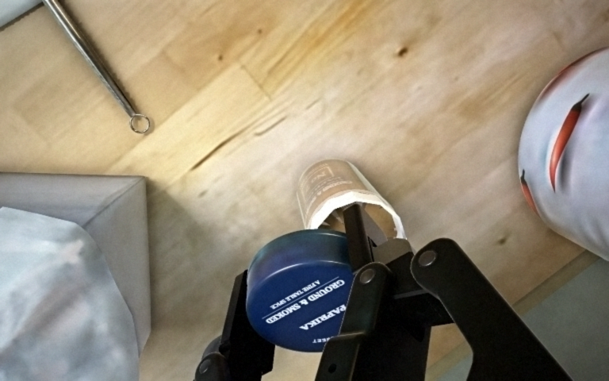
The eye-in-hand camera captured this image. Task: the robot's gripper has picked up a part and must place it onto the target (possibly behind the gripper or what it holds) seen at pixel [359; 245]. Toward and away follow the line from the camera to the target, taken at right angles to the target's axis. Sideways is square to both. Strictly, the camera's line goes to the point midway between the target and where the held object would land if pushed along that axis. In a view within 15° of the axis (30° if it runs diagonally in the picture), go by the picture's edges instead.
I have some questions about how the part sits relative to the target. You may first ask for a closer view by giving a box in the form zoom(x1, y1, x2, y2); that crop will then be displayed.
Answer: zoom(170, 81, 470, 381)
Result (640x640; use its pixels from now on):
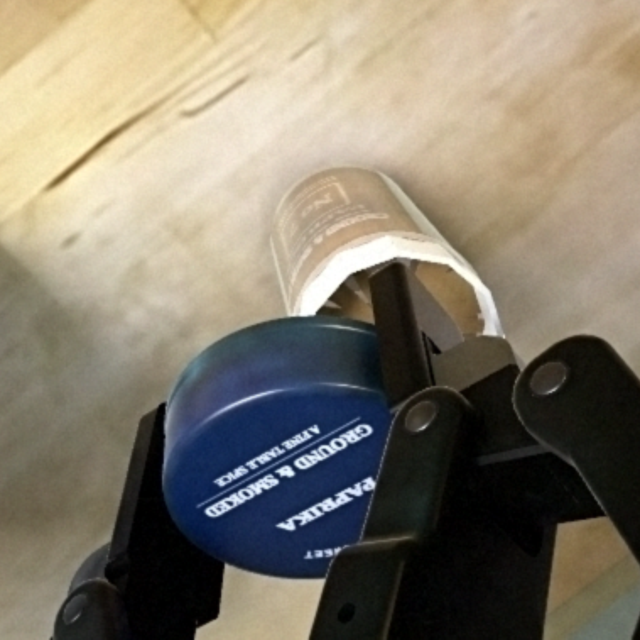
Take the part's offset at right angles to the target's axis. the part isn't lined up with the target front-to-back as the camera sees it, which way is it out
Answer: forward, toward the camera
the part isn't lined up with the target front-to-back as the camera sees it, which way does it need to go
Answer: back, away from the camera
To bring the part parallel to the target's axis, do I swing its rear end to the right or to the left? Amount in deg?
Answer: 10.8 deg right
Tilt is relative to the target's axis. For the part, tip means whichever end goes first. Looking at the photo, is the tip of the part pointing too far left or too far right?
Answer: It's pointing too far right.
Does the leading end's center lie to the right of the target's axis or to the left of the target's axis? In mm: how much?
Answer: 22.6 mm left
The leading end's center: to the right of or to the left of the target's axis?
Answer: left
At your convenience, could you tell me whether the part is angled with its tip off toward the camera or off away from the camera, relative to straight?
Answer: Toward
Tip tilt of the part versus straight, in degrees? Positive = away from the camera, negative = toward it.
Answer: -20.9°
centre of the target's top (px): x=403, y=350
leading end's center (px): x=308, y=421
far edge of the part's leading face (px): x=356, y=505
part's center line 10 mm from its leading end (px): x=311, y=465
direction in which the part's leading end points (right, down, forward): [-0.03, -0.60, 0.80]
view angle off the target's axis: 23.2 deg
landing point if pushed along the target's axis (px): x=290, y=347
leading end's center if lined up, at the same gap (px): x=443, y=424
